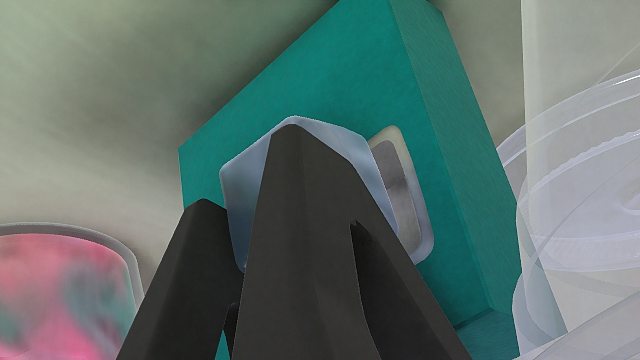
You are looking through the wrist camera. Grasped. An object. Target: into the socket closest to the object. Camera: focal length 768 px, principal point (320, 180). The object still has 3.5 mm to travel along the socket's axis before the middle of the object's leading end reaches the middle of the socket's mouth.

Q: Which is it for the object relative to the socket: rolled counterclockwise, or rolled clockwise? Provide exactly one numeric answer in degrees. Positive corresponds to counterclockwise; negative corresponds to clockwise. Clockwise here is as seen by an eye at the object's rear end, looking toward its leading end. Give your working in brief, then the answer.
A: Across its leading end, its midline runs from (329, 161) to (359, 263)
Matched to the socket, that would run from (327, 163) to (362, 261)
So it's rolled about 3° clockwise
Answer: -3
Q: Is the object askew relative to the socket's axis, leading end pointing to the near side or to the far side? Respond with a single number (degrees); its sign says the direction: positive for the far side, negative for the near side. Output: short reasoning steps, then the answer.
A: If it were straight, the object would be seen about 47° from end-on
It's seen about 40° from end-on
Its rear end leans 47 - 40 = 7° to the near side, so its leading end points to the far side
Answer: 7
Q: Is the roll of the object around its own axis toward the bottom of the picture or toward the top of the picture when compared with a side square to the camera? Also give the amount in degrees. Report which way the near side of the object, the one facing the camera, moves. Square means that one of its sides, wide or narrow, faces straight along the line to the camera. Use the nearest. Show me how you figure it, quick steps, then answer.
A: Across its leading end, its midline runs from (329, 161) to (359, 263)
Square to the camera, that would run from (356, 155) to (332, 266)
So it's rolled about 36° toward the top of the picture
Answer: Up, 36 degrees
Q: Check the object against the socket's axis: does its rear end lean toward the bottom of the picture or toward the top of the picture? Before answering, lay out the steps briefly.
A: Leading end at (344, 210)
10 mm back along its center line: (301, 201)
If it were straight, that would be at (297, 193)
The difference has a component of 6.2 px toward the bottom of the picture
At about 6.82 px/mm, that's 6.2 / 6.82 = 0.9 mm
Its rear end leans asin(0.9 / 10) = 5° that way, so its leading end points toward the top of the picture
Answer: Down
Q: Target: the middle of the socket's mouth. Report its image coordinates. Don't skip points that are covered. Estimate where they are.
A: (358, 220)
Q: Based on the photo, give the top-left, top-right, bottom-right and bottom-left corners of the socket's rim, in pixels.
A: (303, 200), (392, 133), (425, 244), (325, 307)
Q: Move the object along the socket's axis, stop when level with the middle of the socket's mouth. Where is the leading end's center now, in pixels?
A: (359, 216)
